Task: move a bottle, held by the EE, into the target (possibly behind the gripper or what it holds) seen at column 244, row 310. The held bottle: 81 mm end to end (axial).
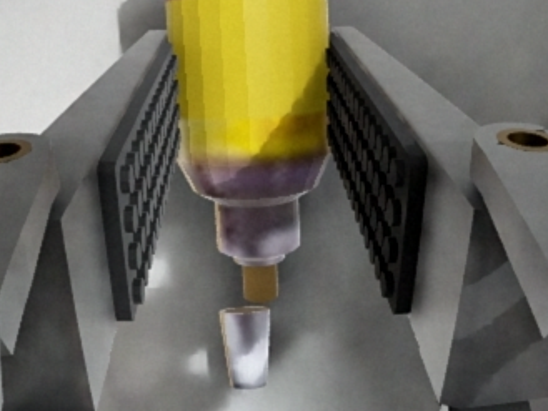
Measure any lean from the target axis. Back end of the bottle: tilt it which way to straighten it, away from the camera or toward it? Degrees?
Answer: Away from the camera, 16°

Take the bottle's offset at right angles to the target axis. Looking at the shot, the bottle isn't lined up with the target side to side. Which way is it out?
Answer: Right

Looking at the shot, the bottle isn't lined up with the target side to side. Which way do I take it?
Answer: Left

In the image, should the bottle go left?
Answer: Yes
